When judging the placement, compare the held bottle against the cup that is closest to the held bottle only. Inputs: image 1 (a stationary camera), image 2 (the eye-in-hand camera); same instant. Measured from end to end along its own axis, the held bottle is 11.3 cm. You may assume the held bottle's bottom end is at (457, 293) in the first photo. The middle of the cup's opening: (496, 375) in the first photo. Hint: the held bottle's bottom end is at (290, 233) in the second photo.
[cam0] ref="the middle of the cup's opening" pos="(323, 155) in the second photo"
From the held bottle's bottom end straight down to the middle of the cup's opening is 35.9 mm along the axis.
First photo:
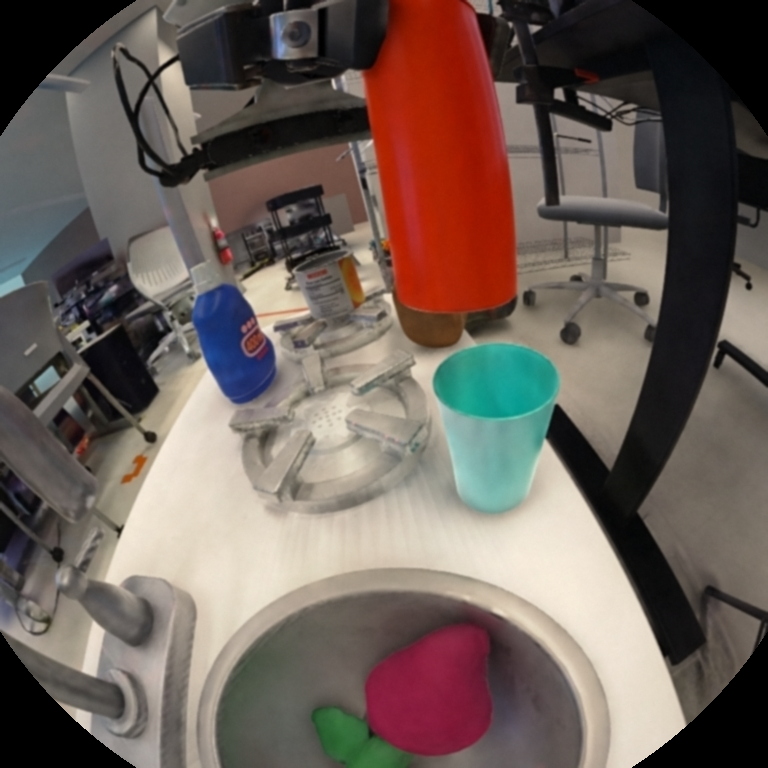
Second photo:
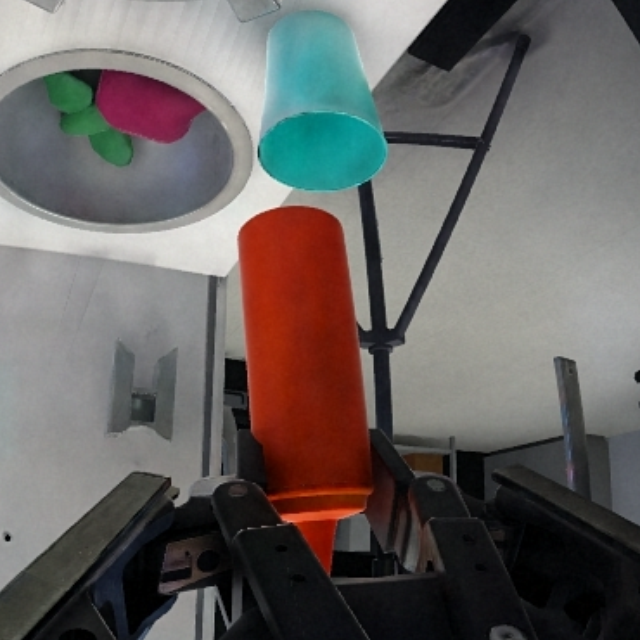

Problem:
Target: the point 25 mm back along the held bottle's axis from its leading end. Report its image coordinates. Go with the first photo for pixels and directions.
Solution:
(449, 209)
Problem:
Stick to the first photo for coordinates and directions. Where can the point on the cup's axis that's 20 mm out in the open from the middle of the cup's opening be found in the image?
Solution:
(494, 326)
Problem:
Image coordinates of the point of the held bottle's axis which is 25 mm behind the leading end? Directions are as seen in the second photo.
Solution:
(297, 300)
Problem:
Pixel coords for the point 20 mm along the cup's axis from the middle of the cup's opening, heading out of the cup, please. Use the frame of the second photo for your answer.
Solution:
(326, 198)
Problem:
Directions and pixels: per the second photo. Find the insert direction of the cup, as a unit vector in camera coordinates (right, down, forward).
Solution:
[0.04, -0.97, 0.25]
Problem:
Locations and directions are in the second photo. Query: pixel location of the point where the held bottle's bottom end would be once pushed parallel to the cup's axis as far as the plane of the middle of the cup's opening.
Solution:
(287, 152)
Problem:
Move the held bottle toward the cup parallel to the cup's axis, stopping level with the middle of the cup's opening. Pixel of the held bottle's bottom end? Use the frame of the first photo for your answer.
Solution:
(467, 389)
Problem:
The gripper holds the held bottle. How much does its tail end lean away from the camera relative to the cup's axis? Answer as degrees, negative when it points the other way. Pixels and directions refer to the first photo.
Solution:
3
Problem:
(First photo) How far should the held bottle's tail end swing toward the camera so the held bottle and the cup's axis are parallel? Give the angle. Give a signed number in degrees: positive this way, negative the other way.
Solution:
3
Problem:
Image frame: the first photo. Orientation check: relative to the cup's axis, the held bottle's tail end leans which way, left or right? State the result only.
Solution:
right
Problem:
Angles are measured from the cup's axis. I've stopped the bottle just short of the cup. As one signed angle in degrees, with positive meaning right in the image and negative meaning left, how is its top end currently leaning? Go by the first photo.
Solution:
3°
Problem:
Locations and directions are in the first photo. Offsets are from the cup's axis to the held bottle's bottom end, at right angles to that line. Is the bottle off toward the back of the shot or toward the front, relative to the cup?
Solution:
Toward the front
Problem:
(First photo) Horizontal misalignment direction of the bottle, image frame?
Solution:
left
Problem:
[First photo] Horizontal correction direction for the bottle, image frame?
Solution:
right
